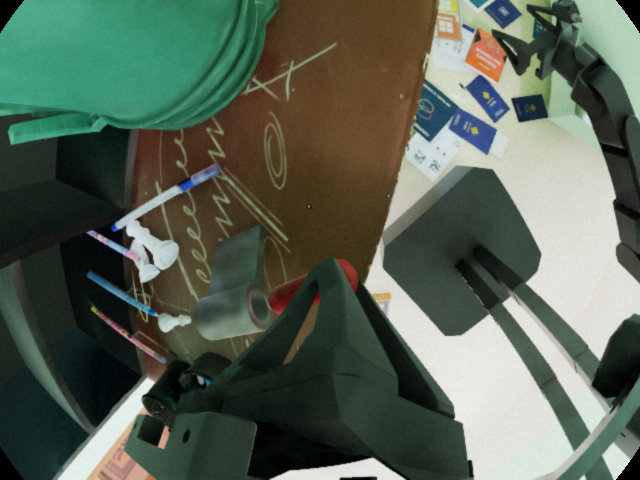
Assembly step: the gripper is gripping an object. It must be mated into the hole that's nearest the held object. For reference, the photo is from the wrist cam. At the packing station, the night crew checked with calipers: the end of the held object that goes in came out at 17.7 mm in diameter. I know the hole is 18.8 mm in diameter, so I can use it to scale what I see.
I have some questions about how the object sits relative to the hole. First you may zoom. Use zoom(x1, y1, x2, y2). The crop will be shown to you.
zoom(220, 250, 320, 350)
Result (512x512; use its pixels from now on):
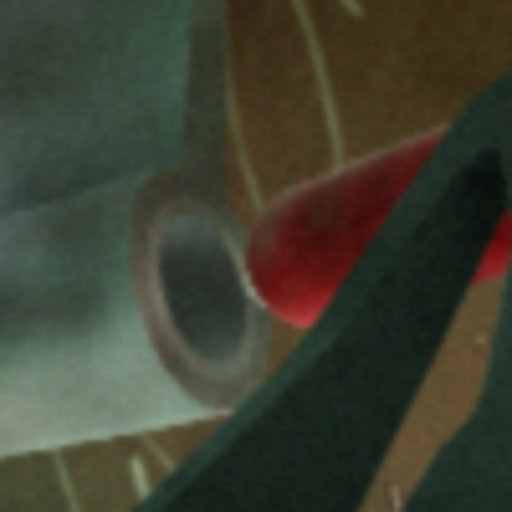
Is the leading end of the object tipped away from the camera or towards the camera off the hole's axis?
Away
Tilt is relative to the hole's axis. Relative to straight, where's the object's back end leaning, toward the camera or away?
It's leaning toward the camera.
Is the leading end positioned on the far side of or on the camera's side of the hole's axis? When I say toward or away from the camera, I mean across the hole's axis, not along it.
Far side
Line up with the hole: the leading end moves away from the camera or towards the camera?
Towards
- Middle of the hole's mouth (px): x=204, y=288
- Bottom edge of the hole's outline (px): x=225, y=362
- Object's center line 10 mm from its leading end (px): x=312, y=258
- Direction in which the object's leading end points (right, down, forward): [-0.68, 0.37, 0.64]
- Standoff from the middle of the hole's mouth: 5 mm
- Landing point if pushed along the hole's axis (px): x=236, y=282
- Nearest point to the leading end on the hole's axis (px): x=236, y=279
